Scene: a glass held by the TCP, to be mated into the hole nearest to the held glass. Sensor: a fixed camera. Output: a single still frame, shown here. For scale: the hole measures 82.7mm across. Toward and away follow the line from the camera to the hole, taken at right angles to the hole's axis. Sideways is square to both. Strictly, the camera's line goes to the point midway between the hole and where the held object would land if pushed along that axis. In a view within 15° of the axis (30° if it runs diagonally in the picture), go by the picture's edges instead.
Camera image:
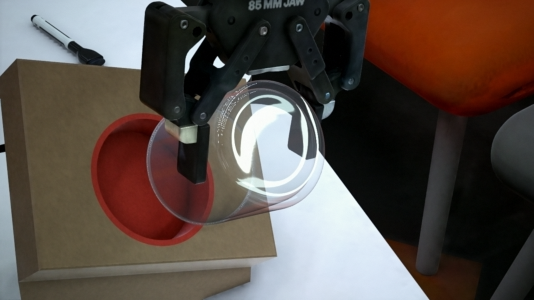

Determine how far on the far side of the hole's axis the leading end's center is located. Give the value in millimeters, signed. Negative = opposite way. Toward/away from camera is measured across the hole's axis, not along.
30.8
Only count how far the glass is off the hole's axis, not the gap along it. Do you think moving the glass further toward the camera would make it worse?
No
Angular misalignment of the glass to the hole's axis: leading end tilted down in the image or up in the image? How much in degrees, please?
7° up
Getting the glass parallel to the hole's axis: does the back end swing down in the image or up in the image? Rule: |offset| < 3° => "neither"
Up
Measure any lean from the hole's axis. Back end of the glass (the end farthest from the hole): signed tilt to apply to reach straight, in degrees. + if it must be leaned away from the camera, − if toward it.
8°
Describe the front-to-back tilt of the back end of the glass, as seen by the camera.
Leaning toward the camera
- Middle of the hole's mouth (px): (155,178)
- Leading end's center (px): (201,164)
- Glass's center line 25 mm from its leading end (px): (220,159)
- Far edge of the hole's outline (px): (198,152)
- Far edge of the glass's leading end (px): (246,138)
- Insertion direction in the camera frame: [-0.57, 0.31, 0.76]
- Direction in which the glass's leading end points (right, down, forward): [-0.54, 0.15, 0.83]
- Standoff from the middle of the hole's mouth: 9.9 mm
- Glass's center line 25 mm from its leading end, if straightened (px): (221,152)
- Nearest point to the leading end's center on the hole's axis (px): (162,173)
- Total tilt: 10°
